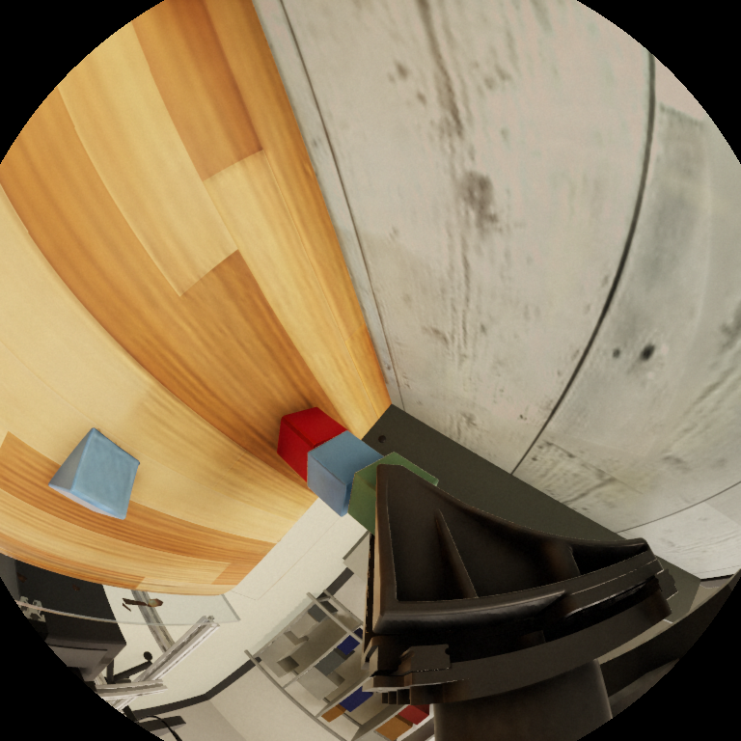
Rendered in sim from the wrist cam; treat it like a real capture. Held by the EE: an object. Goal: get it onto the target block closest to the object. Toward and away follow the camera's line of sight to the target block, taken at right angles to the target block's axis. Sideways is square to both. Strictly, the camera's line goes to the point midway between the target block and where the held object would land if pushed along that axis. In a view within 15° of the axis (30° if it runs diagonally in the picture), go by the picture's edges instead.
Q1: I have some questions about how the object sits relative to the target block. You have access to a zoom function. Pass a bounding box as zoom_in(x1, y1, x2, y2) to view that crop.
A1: zoom_in(310, 390, 440, 520)
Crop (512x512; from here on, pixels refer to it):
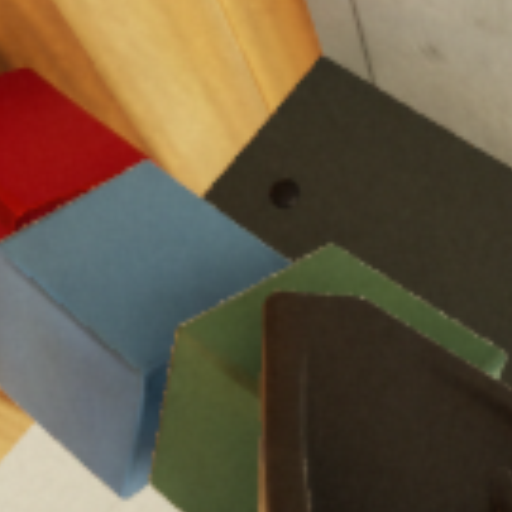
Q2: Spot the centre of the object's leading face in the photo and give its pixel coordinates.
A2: (238, 362)
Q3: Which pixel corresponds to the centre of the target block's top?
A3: (212, 389)
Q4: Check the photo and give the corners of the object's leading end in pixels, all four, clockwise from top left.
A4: (172, 323), (331, 237), (290, 393), (143, 485)
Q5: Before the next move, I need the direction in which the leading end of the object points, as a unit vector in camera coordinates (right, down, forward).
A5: [-0.72, -0.36, 0.60]
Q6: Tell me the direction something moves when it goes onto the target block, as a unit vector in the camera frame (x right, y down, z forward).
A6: [-0.74, -0.42, 0.53]
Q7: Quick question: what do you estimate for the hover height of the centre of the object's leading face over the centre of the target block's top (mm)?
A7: 1.9
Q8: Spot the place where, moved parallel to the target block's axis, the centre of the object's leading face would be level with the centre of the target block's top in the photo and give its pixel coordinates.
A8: (227, 354)
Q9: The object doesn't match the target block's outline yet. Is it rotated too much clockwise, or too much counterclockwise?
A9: It's rotated too much clockwise.
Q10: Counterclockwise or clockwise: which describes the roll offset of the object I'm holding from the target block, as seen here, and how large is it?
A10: Clockwise, 5°.
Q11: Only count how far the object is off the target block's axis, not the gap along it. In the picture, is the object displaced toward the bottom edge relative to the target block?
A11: No
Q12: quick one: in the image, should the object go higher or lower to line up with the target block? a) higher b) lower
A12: b
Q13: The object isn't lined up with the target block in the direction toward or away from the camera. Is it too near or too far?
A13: Too near
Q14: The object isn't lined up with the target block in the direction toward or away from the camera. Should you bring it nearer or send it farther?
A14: Farther
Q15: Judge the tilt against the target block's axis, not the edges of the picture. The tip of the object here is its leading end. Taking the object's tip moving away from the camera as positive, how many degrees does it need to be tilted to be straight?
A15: -6°
